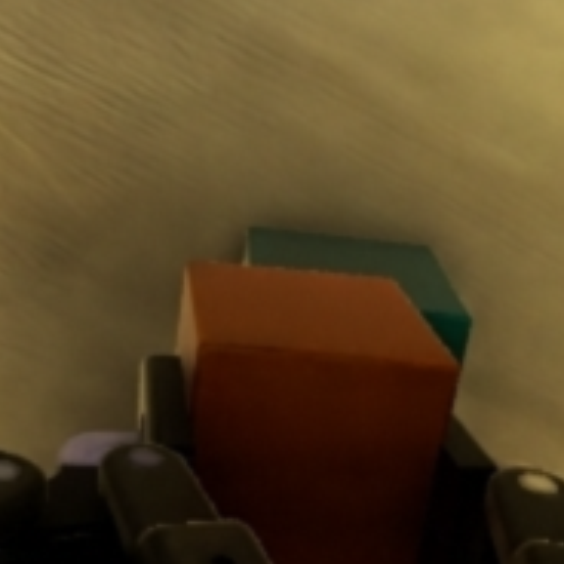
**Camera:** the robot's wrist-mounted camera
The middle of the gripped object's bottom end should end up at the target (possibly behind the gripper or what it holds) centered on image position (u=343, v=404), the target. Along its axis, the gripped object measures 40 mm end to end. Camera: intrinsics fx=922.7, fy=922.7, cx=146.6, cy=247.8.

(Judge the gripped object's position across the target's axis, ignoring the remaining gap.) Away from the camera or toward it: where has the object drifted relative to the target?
Toward it

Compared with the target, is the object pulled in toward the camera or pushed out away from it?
Pulled in

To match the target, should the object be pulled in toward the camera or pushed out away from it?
Pushed out

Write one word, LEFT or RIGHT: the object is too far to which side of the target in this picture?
LEFT

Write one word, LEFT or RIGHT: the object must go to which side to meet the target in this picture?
RIGHT

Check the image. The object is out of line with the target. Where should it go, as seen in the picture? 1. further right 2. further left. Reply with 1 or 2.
1

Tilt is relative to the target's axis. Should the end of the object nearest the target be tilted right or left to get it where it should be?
right

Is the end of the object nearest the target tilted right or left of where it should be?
left
